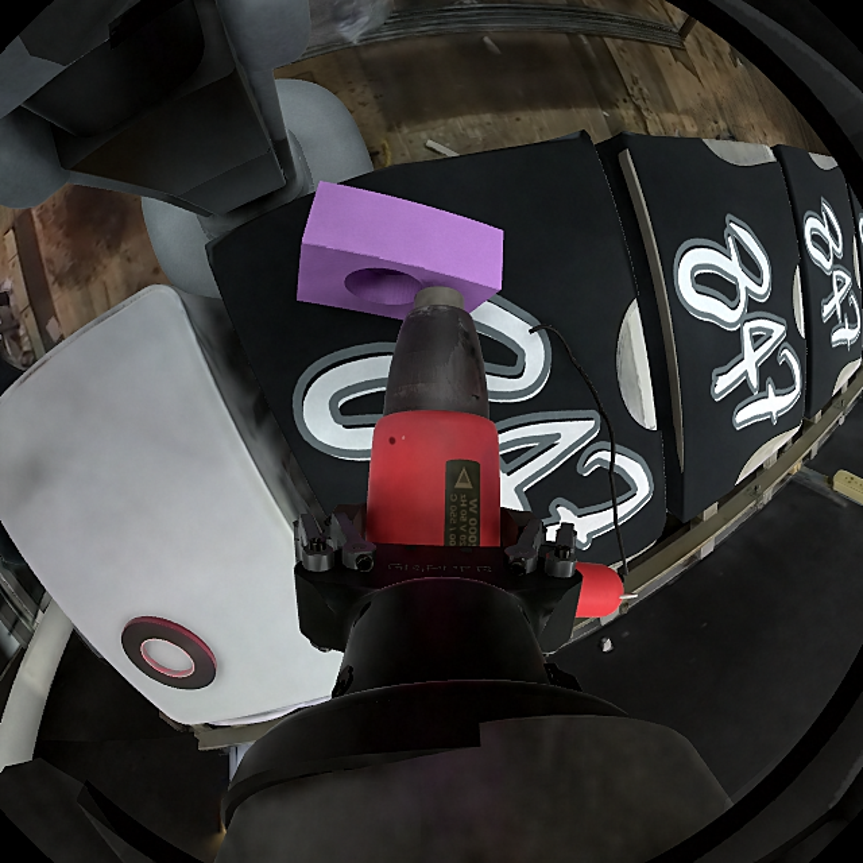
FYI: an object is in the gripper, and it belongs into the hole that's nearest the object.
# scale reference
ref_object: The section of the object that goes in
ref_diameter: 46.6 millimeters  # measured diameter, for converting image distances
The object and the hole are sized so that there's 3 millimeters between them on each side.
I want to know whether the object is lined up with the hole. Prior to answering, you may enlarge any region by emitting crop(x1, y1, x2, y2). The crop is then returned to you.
crop(280, 190, 630, 540)
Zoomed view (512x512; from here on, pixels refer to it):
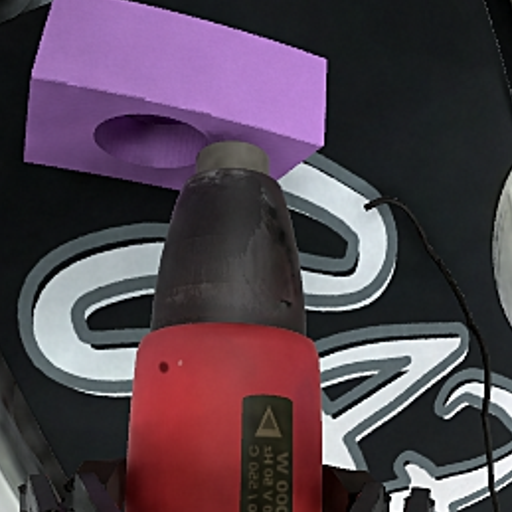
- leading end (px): [232, 159]
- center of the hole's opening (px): [152, 143]
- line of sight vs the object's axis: 59.9°
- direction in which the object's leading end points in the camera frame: [0.03, -0.98, 0.19]
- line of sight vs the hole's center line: 63.8°
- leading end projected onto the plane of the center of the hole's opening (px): [233, 148]
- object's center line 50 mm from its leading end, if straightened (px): [221, 268]
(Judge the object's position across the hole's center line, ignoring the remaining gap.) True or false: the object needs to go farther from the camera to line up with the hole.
True
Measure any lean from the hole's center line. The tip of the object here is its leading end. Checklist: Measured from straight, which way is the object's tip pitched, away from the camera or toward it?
The tip is pitched 4.9° away from the camera.
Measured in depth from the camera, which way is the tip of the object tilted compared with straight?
Away from the camera
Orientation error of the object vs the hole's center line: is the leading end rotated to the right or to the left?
left
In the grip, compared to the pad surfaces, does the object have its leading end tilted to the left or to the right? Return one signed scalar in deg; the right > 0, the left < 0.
-0.5
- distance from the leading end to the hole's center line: 36 mm
